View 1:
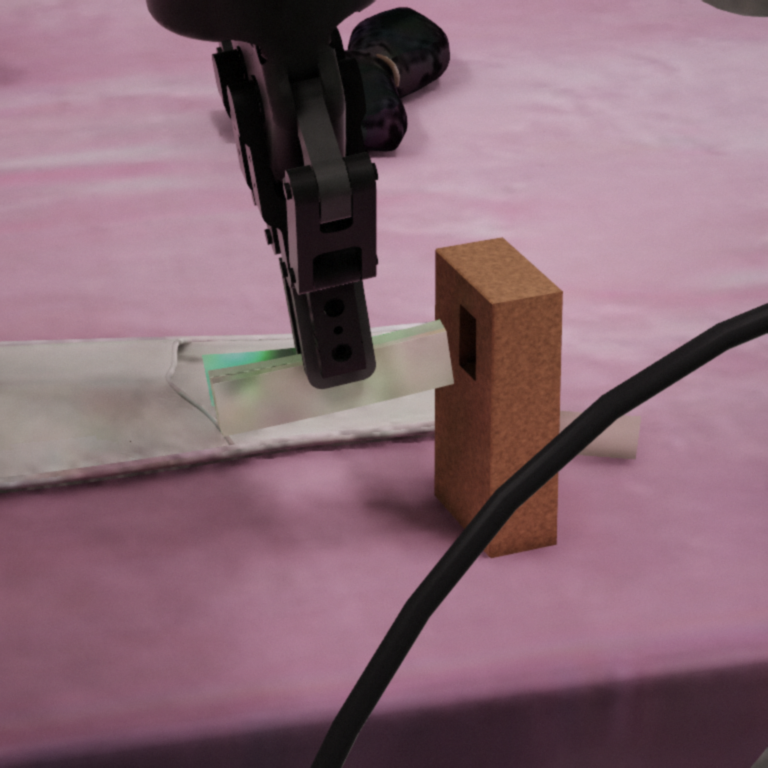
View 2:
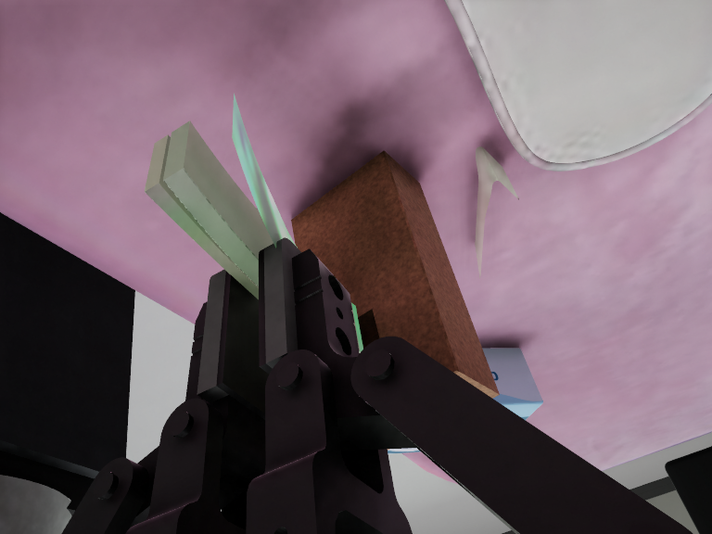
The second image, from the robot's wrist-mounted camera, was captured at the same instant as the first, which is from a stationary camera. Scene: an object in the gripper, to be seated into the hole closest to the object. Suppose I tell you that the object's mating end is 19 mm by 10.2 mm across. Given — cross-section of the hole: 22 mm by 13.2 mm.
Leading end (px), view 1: [447, 351]
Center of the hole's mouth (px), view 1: [467, 342]
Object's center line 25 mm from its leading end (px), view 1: [371, 368]
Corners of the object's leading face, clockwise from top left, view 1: [439, 318], [446, 331], [454, 383], [447, 371]
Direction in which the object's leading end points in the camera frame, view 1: [0.97, -0.21, 0.11]
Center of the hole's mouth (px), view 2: [362, 348]
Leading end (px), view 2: [346, 335]
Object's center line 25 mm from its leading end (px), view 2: [300, 288]
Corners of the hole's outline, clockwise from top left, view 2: [340, 328], [372, 308], [387, 370], [352, 389]
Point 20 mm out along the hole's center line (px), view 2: [319, 326]
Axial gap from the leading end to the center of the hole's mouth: 7.3 mm
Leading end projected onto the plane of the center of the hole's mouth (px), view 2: [361, 343]
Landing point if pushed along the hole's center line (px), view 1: [467, 347]
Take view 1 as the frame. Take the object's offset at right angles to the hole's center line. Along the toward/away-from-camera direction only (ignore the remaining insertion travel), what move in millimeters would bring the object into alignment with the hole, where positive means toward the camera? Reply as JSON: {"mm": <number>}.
{"mm": 0.6}
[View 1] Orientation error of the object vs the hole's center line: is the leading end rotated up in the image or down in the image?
Up
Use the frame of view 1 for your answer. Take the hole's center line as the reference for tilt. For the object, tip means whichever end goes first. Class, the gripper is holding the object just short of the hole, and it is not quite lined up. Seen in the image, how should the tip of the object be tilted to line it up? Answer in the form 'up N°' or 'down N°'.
down 2°
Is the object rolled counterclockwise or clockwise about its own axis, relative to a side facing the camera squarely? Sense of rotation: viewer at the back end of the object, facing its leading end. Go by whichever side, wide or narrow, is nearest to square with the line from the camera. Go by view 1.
Clockwise
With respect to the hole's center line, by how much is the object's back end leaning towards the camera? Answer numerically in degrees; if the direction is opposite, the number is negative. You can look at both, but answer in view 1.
-13
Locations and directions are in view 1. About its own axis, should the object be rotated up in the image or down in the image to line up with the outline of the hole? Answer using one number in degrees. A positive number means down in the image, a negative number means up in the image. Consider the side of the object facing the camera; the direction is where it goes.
1
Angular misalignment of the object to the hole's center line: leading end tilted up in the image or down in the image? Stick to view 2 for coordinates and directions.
Down
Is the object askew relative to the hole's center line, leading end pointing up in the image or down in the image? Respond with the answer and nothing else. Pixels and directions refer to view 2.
Down
